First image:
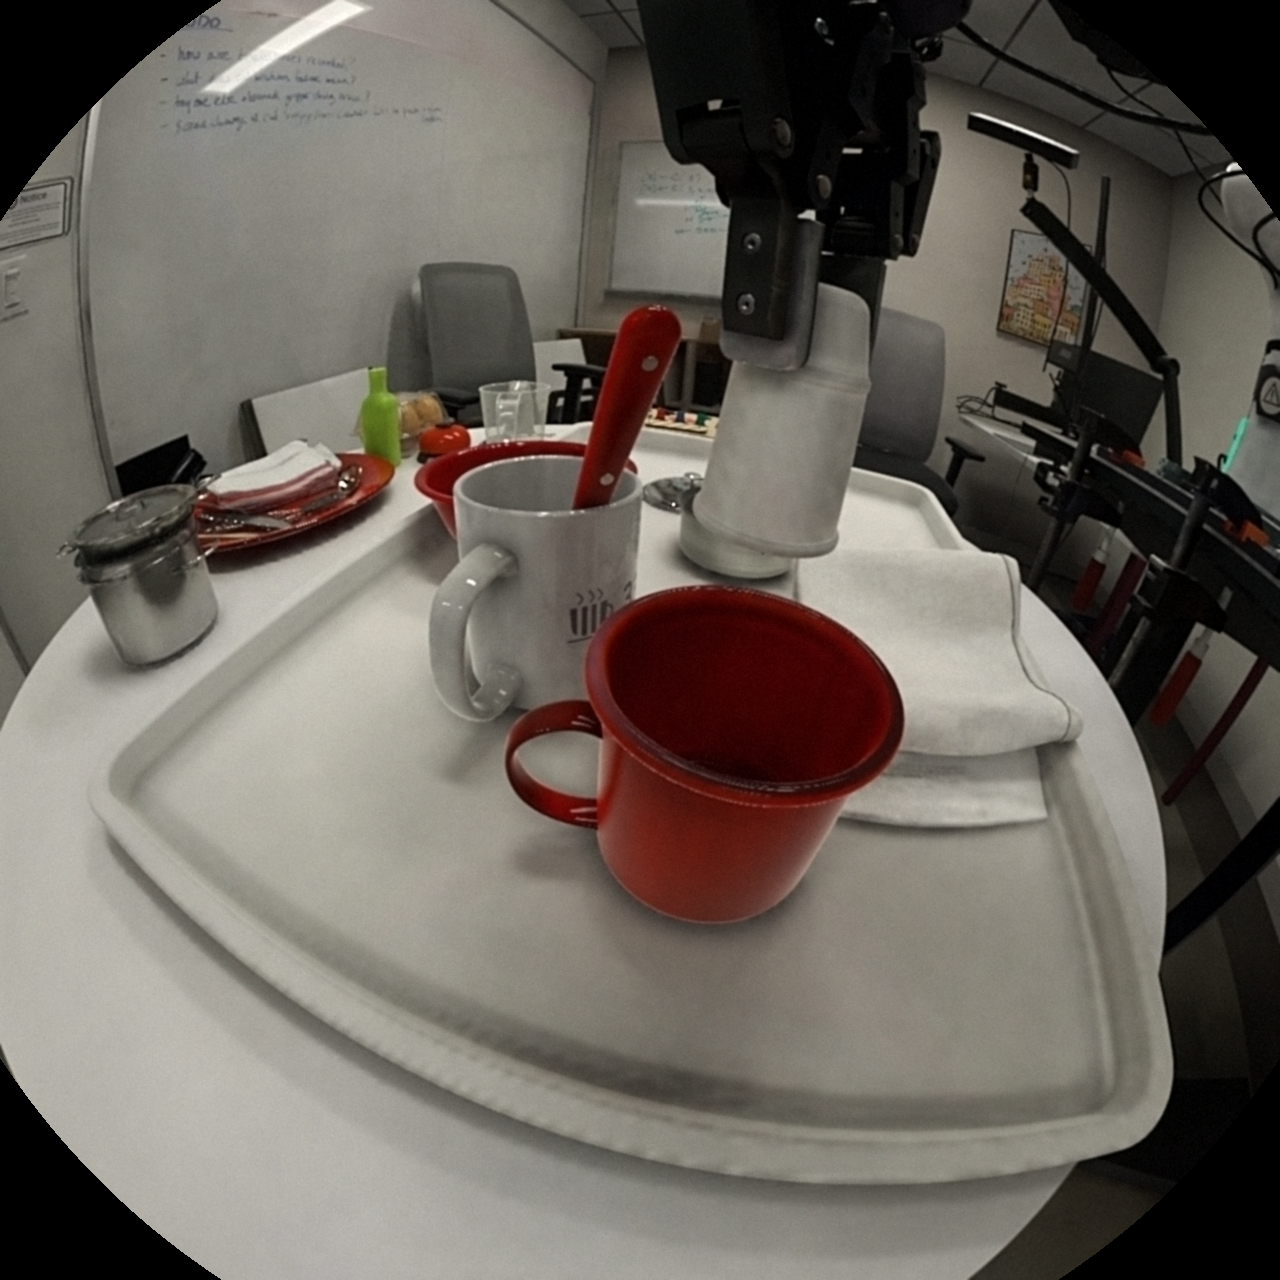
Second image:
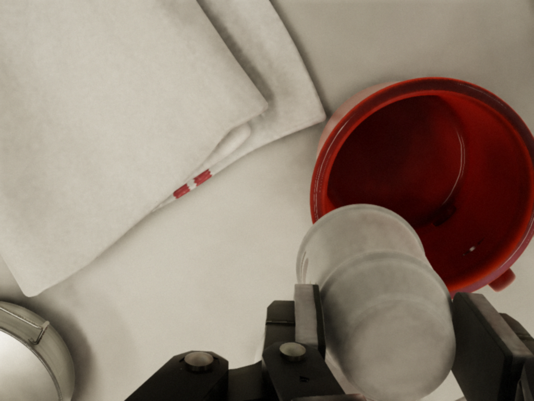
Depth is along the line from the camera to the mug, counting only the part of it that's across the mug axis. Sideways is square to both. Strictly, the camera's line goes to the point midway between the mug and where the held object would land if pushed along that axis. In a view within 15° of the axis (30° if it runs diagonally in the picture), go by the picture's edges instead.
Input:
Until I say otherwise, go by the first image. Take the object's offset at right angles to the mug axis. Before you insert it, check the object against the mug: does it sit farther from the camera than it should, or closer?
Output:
Farther
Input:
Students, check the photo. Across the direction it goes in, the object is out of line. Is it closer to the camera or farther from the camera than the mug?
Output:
Farther
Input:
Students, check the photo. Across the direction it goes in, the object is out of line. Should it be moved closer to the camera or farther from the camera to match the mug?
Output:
Closer
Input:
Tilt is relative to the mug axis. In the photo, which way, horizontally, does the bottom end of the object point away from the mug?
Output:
Left
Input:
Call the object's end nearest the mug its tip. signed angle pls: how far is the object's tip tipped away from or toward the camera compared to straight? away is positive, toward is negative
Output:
+2°
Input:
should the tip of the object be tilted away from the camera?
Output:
no
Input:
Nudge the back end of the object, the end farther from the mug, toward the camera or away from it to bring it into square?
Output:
Away from it
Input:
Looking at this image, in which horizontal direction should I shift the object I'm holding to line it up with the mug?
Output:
To the right.
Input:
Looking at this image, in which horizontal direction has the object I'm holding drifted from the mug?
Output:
To the left.
